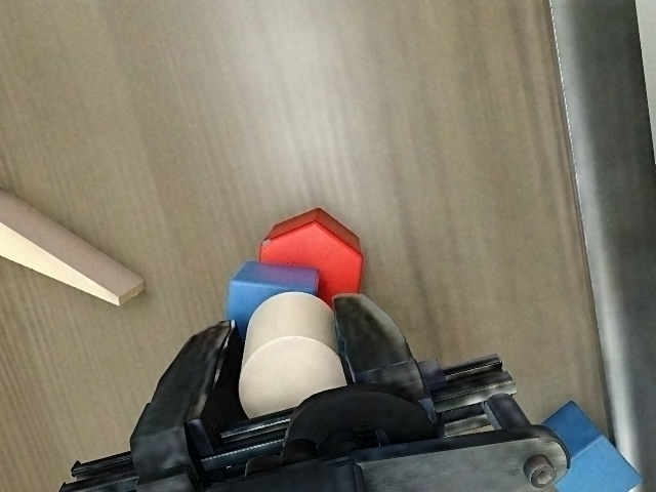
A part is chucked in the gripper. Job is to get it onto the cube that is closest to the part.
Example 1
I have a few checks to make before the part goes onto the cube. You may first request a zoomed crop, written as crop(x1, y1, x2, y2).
crop(130, 190, 380, 440)
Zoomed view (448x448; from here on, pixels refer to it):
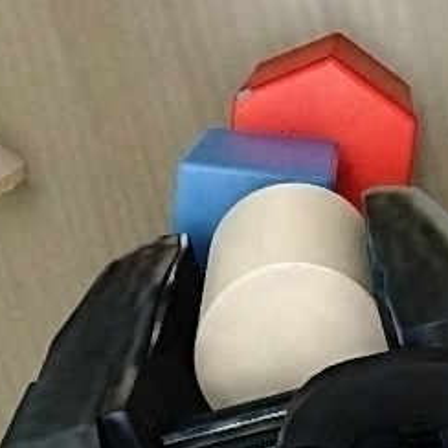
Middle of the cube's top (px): (246, 251)
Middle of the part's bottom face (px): (291, 260)
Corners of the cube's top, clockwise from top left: (175, 158), (335, 178), (315, 340), (161, 321)
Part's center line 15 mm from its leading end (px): (291, 306)
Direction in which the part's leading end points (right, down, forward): [-0.06, -0.31, 0.95]
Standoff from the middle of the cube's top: 3.3 mm
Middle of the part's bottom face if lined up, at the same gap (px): (244, 258)
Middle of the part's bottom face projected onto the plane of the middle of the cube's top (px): (293, 254)
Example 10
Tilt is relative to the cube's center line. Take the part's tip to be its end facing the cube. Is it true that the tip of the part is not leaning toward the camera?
No
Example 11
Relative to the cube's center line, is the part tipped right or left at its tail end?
Right
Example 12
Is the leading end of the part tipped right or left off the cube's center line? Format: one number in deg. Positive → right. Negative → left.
-7
